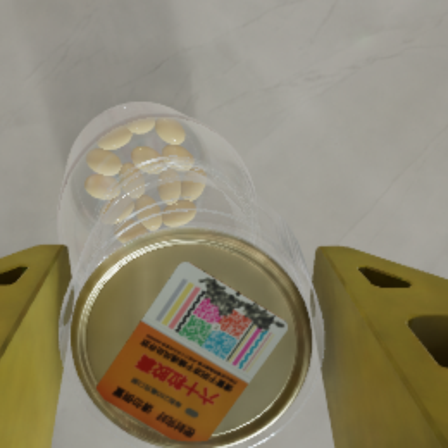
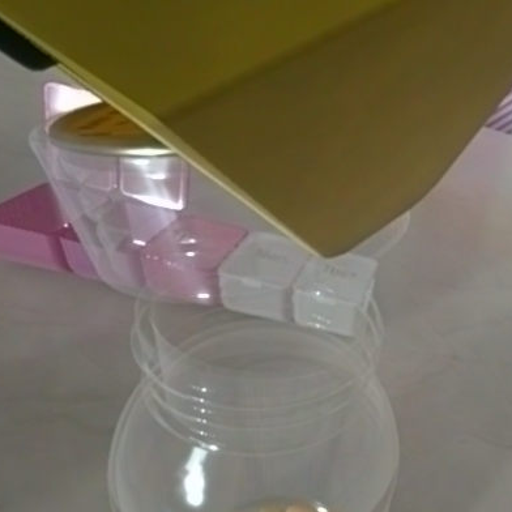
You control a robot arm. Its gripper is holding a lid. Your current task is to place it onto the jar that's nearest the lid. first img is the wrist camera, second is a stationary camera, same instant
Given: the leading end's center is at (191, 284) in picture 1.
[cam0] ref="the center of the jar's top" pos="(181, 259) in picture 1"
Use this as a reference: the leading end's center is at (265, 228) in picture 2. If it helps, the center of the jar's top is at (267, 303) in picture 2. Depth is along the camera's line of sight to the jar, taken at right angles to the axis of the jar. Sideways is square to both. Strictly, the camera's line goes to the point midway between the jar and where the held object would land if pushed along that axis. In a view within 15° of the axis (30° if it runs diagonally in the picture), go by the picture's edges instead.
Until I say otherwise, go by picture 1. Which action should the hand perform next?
Tilt the lid's rear end 15 deg right and 5 deg toward the camera, pivoting on its leading end. Then push it straight on.
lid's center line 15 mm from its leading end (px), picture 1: (190, 344)
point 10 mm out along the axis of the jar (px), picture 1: (191, 278)
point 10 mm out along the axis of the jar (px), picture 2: (267, 244)
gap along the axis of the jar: 12.3 mm
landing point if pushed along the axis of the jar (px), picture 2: (266, 302)
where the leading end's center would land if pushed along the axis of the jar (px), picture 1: (180, 260)
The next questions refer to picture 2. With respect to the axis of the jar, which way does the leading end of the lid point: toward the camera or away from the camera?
toward
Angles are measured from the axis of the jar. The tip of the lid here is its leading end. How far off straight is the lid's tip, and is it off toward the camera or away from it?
6°, toward the camera
